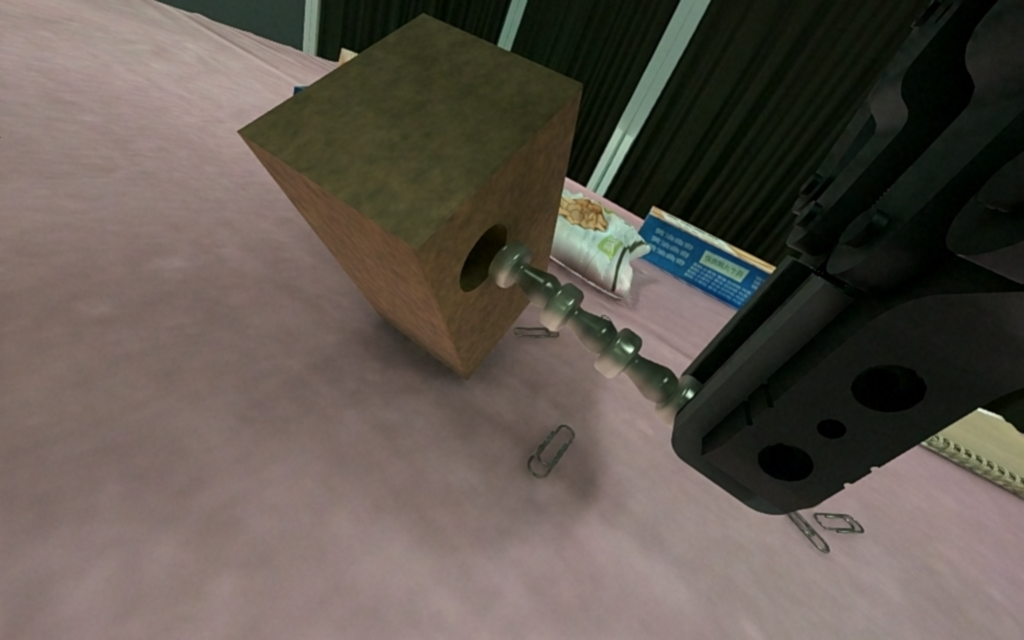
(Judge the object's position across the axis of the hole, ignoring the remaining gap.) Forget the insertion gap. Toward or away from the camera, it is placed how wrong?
Too far away from the camera
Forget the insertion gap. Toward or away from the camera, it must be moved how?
Toward the camera
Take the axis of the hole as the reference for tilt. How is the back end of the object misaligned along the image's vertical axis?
Tilted down
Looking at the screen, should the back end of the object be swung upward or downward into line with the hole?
upward
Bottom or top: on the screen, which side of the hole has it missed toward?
top
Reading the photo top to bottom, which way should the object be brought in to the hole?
Toward the bottom
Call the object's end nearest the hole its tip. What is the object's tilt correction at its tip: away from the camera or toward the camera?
The tip needs 1.7° away from the camera.
